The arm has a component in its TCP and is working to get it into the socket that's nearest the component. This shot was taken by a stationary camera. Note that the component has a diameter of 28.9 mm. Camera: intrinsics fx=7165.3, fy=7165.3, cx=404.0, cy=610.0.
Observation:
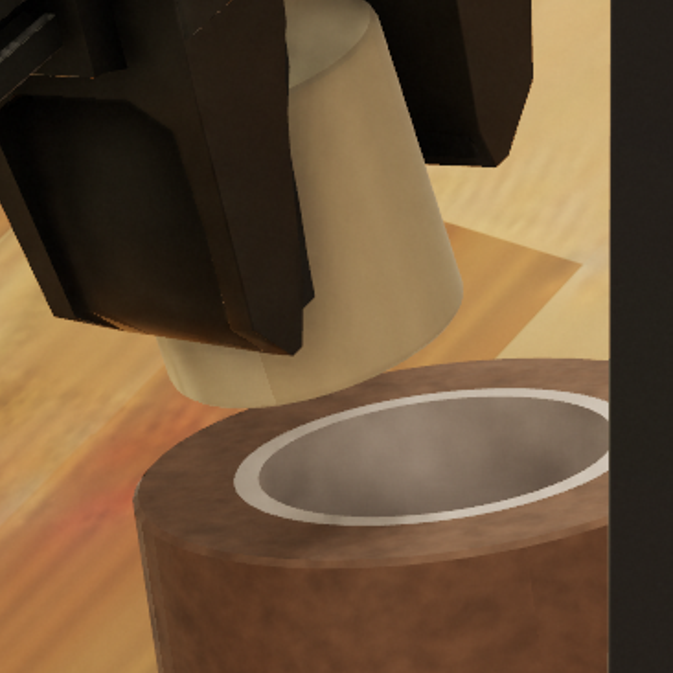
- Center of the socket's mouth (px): [436, 455]
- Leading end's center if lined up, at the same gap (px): [415, 296]
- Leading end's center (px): [318, 337]

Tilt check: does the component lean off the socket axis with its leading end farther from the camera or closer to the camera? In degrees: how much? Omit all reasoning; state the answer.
6° farther

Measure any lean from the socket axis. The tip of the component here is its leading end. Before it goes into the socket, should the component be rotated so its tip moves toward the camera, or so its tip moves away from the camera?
It should be rotated so its tip moves toward the camera.
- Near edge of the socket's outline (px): [445, 511]

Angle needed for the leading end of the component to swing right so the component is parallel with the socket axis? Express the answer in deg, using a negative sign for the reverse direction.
-9

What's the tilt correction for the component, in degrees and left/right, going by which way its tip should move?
9° left

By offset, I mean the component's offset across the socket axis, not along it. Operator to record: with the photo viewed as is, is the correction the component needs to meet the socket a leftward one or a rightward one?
Rightward
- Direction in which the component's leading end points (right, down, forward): [0.28, 0.86, 0.42]
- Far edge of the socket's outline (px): [427, 401]

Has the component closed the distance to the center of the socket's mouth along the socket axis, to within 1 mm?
No
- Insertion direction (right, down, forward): [0.13, 0.94, 0.33]
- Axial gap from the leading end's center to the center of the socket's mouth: 16.0 mm

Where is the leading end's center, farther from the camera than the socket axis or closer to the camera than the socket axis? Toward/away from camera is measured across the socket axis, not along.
Closer
